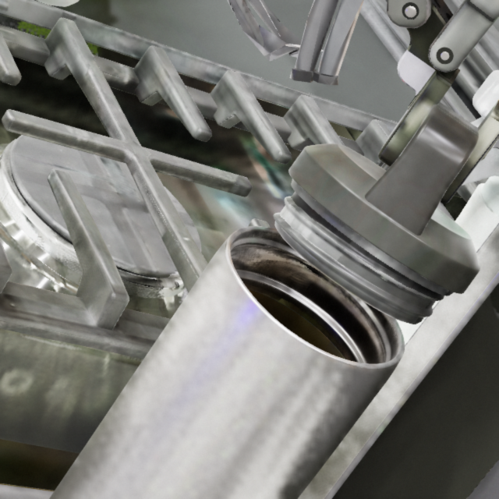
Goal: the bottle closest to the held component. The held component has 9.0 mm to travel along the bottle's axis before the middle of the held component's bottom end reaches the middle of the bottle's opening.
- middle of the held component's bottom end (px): (344, 275)
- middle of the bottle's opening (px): (316, 295)
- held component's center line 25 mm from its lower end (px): (385, 217)
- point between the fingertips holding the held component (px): (416, 172)
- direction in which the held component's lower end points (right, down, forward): [-0.56, 0.81, 0.15]
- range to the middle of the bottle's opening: 63.1 cm
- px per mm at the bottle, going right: 2.9
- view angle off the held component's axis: 82 degrees
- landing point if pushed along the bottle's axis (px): (330, 294)
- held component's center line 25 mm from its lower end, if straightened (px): (383, 221)
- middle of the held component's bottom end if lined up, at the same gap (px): (329, 276)
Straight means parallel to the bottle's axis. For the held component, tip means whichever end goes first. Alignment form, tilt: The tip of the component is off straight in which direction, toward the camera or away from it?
The tip is off straight by 16° toward the camera.
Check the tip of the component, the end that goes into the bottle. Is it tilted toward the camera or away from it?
Toward the camera
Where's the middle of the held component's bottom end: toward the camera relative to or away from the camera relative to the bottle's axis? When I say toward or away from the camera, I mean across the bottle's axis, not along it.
away
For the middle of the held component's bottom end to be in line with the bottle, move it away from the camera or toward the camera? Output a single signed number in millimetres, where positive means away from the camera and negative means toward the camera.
-8.1
